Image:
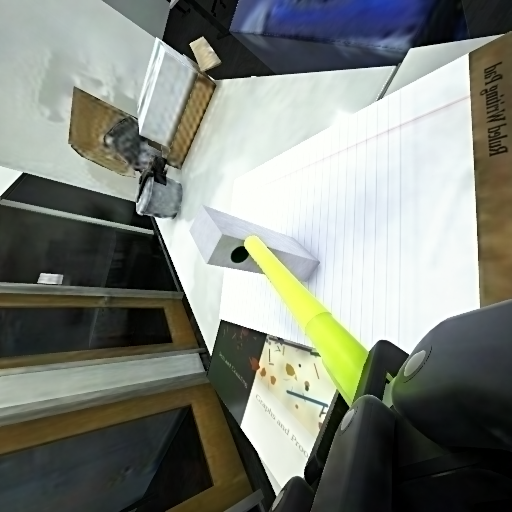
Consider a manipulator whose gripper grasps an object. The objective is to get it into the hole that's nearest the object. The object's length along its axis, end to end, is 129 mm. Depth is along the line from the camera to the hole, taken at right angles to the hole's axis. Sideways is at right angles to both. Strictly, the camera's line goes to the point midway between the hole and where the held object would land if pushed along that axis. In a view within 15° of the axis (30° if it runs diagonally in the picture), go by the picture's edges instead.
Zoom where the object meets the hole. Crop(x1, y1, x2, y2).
crop(210, 200, 320, 310)
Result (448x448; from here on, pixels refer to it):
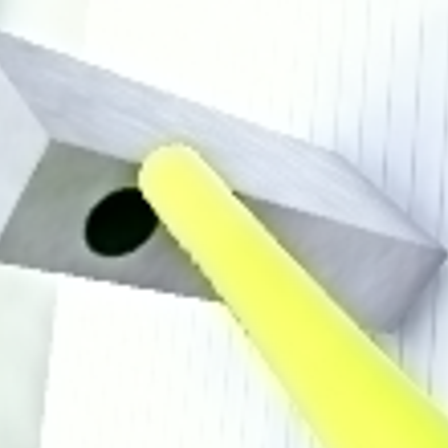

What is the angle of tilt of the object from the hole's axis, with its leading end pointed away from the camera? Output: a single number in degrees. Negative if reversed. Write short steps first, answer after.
If it were straight, the object would be seen about 43° from end-on
It's seen about 34° from end-on
Its back end leans 43 - 34 = 9° toward the camera, so its leading end points away from the camera
=> +9

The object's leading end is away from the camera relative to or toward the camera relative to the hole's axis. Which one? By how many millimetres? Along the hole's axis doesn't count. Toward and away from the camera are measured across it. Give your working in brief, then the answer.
Leading end at (167, 171), hole at (122, 223)
Gap along the axis ≈ 7.1 mm
Pushed straight in, it lands at (148, 149)
Its miss has a component of 42.5 px toward the camera
Scale that way ≈ 4.37 px/mm
Offset = 42.5 / 4.37 = 9.7 mm
=> toward, 9.7 mm

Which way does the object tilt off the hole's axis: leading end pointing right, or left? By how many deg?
right, 1 degree

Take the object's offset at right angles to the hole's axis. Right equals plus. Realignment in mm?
-11.3 mm

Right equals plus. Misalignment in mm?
11.3 mm
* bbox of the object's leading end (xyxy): [136, 141, 197, 199]
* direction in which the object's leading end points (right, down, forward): [-0.37, -0.48, 0.79]
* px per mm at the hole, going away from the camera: 4.2
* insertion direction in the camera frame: [-0.45, -0.56, 0.69]
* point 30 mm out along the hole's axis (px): (201, 333)
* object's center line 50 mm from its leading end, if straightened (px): (341, 379)
